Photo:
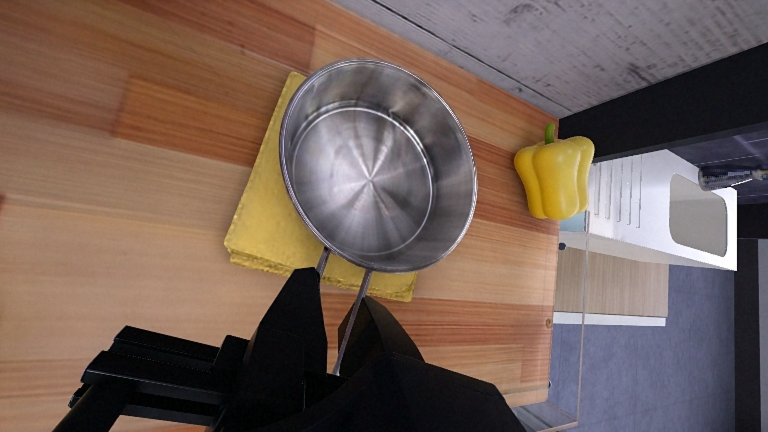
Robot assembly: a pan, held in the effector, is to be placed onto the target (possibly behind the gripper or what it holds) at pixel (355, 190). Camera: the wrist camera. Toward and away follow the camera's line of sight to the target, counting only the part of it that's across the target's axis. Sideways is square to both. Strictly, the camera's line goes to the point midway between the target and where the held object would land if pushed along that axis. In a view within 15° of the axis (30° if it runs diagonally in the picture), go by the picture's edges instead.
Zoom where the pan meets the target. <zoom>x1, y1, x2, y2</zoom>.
<zoom>160, 0, 540, 380</zoom>
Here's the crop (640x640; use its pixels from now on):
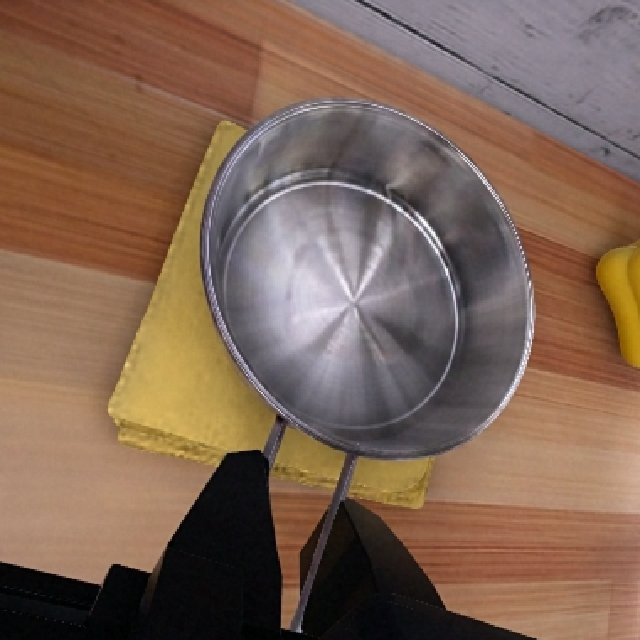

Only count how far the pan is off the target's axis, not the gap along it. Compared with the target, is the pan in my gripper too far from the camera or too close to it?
It's too far from the camera.

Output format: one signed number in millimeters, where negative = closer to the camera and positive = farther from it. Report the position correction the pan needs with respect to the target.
-7.4

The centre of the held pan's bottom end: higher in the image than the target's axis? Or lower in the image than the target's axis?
higher

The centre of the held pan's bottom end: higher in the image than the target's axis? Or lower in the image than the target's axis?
higher

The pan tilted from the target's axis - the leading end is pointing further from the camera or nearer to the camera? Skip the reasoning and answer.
nearer

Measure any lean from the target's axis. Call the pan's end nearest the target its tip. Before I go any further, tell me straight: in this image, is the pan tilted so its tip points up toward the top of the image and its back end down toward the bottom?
No

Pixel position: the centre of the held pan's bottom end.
(353, 302)

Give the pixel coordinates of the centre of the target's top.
(329, 321)

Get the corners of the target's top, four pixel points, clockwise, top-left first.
(220, 110), (485, 251), (422, 501), (98, 424)

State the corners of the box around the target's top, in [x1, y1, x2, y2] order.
[98, 110, 485, 501]

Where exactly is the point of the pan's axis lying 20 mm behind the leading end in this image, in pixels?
(382, 283)

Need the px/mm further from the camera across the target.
2.7

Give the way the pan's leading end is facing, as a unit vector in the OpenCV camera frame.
[-0.46, 0.16, 0.88]

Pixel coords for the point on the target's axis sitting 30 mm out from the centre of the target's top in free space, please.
(362, 307)

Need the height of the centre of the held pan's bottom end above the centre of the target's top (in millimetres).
8.8

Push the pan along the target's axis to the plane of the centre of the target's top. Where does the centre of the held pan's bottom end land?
(344, 306)

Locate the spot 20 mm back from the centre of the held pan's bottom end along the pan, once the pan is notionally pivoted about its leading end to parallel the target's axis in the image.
(378, 290)
